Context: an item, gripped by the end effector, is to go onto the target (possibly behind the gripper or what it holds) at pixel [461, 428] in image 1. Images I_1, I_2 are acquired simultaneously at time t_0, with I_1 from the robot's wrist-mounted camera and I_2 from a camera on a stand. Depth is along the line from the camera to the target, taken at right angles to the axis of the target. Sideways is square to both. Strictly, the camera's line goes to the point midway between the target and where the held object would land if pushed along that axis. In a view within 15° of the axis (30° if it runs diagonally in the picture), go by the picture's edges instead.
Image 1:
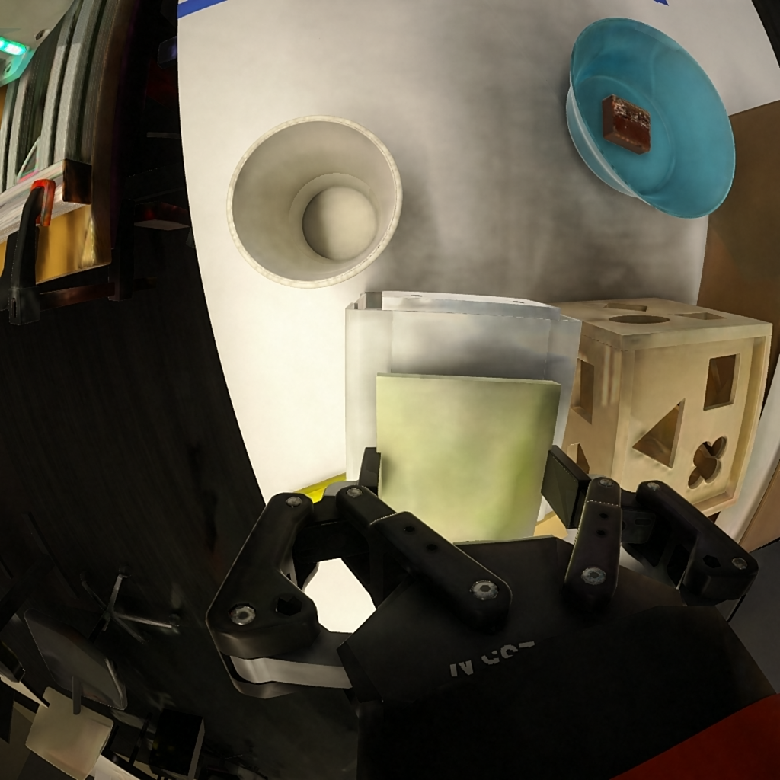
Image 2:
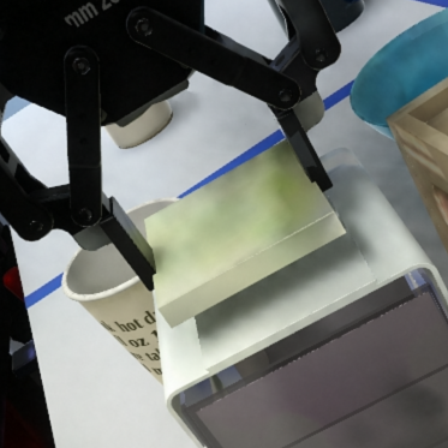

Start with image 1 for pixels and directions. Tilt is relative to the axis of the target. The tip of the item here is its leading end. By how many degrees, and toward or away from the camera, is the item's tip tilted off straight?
2 degrees, away from the camera.

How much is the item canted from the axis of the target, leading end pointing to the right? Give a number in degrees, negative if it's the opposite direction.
0

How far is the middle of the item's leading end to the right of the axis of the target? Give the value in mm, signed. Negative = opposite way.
-6

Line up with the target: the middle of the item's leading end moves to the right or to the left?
right

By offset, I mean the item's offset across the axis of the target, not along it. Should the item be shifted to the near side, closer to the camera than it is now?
Yes

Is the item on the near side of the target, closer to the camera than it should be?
No

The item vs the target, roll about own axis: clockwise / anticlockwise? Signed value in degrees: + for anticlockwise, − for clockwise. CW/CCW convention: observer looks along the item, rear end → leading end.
+1

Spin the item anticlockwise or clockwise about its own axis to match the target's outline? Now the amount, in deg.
clockwise, 1°
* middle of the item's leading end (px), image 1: [462, 462]
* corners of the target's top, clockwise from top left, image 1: [382, 296], [553, 306], [516, 526], [377, 529]
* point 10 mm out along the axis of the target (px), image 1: [465, 437]
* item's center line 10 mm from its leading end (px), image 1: [466, 473]
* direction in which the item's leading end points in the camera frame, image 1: [0.00, -0.29, 0.96]
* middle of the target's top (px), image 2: [257, 249]
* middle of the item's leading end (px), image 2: [240, 234]
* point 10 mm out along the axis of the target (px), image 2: [246, 232]
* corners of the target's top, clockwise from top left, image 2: [168, 228], [304, 153], [378, 278], [195, 376]
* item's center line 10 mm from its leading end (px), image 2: [228, 216]
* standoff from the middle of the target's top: 16 mm
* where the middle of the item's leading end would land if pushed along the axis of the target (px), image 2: [257, 262]
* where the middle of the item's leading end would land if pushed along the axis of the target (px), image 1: [456, 446]

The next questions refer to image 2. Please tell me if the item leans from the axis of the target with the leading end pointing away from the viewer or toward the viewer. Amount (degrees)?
toward, 1°
